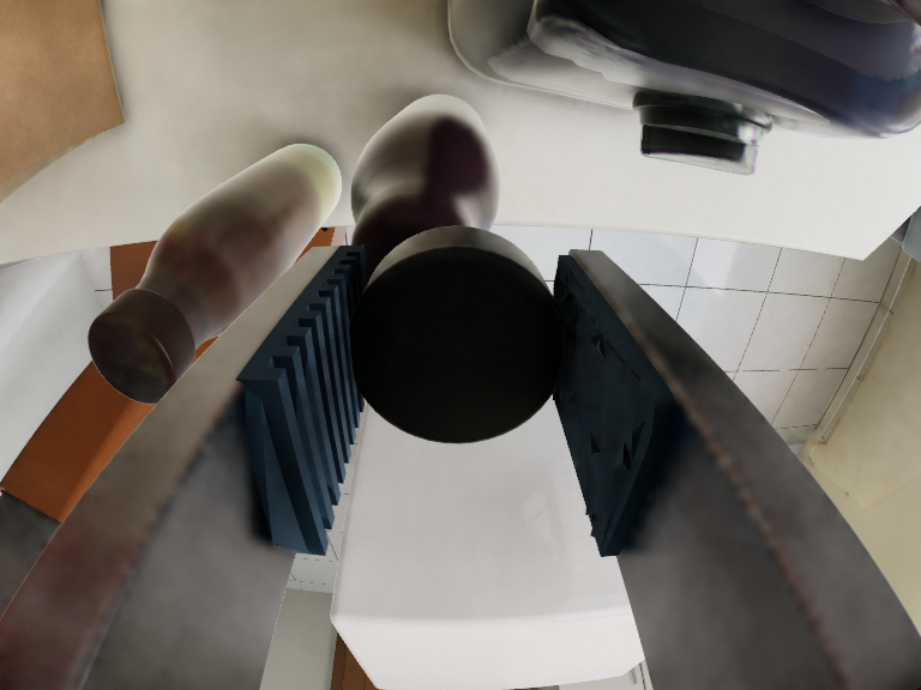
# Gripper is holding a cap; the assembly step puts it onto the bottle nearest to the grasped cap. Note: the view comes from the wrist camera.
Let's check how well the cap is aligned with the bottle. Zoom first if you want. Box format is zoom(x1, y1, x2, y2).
zoom(250, 170, 620, 540)
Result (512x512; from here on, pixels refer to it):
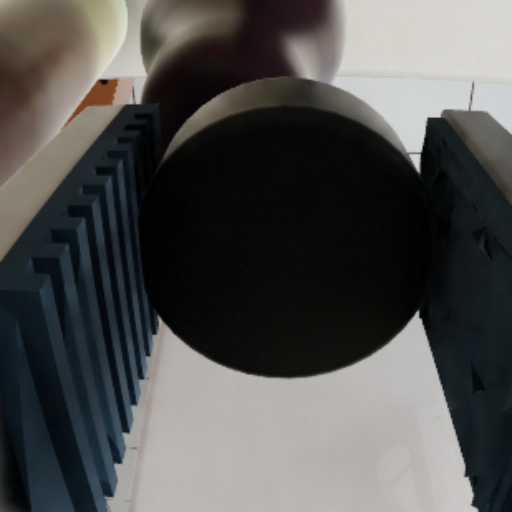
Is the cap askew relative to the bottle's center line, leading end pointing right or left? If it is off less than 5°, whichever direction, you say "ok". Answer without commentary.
ok
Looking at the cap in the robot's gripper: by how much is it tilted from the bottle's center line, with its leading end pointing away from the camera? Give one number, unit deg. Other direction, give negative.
+8.1
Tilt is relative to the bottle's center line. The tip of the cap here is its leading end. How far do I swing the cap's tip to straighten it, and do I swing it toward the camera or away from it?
8.1°, toward the camera
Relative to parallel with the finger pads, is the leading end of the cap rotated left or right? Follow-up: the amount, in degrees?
right, 0.1°
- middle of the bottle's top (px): (219, 137)
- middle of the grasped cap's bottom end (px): (286, 202)
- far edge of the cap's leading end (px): (271, 310)
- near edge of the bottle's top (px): (225, 68)
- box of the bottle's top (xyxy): [149, 68, 292, 198]
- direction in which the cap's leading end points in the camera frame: [-0.01, -0.45, 0.89]
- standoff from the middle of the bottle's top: 17.9 mm
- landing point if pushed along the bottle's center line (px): (286, 138)
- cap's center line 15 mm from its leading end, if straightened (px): (286, 279)
